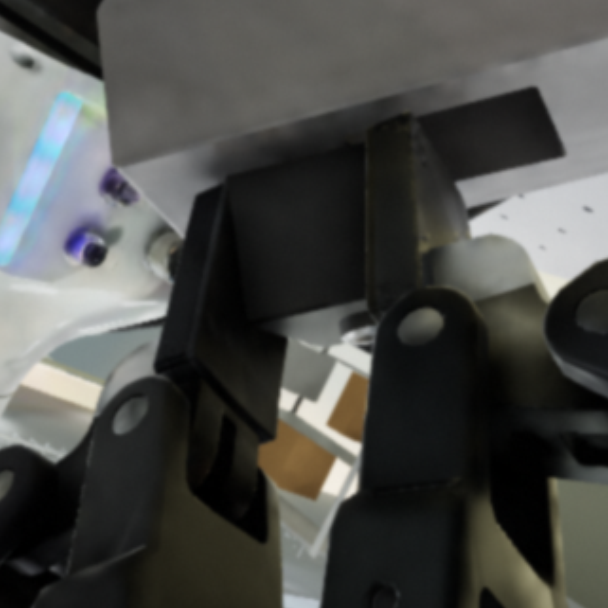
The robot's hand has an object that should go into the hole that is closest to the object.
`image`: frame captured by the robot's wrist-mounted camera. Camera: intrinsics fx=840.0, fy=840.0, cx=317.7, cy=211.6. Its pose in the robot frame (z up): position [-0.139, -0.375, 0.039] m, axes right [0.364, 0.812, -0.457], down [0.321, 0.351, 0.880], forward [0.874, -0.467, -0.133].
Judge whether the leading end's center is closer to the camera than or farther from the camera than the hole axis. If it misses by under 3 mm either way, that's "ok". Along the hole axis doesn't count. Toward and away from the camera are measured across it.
closer

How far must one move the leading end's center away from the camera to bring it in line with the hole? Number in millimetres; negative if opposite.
5

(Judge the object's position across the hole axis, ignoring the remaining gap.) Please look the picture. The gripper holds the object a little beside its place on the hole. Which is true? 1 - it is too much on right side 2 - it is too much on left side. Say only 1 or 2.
2

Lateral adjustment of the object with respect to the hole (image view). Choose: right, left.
Right

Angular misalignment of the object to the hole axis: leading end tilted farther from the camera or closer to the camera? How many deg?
0°

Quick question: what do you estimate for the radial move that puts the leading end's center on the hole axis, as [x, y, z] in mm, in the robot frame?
[8.9, 16.0, -13.9]

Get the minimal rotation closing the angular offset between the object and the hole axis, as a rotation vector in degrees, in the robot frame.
[-1, 0, 0]
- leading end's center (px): (335, 180)
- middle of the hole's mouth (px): (463, 147)
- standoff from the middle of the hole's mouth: 2 mm
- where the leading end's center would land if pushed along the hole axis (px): (332, 168)
